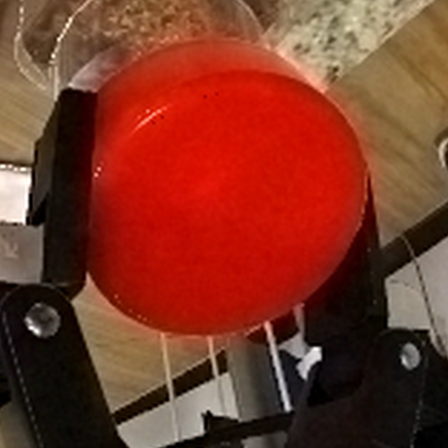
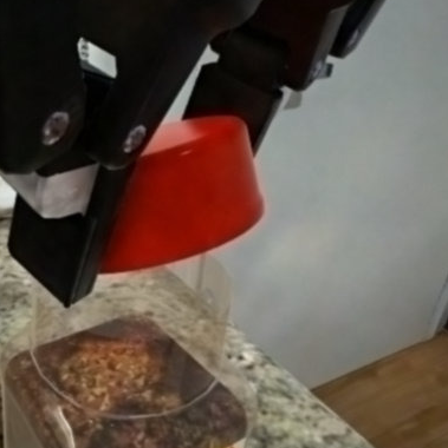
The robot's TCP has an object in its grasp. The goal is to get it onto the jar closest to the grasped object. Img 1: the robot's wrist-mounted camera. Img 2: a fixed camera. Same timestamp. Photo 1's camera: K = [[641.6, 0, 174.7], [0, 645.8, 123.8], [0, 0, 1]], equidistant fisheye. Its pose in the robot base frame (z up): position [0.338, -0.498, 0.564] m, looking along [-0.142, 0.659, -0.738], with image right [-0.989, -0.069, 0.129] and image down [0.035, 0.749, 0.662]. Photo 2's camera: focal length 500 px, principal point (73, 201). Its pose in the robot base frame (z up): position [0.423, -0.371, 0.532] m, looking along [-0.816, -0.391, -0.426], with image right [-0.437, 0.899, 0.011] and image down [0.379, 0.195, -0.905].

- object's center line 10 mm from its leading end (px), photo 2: (137, 189)
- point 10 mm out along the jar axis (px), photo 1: (177, 159)
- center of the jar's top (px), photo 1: (171, 126)
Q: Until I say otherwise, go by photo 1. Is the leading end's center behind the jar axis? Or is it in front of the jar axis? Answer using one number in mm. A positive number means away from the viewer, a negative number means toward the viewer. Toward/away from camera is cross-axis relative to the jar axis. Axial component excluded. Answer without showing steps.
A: 3.0
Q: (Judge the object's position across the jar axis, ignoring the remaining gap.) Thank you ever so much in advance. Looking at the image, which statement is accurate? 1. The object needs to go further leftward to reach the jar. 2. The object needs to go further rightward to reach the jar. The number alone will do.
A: 1
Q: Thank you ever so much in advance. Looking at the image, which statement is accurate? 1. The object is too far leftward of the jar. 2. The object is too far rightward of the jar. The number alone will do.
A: 2
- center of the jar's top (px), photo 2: (130, 273)
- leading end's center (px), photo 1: (202, 169)
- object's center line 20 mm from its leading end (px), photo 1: (230, 216)
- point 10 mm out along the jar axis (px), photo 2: (132, 239)
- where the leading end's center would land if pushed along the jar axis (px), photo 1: (194, 132)
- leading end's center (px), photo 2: (146, 227)
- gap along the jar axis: 11.4 mm
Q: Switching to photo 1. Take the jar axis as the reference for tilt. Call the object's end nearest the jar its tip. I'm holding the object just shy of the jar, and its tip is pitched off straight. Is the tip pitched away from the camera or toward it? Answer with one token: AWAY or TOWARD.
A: AWAY
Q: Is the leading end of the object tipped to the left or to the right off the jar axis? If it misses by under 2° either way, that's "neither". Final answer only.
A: left
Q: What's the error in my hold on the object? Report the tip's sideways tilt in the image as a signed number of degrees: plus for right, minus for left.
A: -9°
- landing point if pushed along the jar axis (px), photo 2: (143, 265)
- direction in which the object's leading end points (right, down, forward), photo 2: [0.26, 0.94, 0.21]
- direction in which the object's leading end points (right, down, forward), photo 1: [-0.22, -0.37, 0.90]
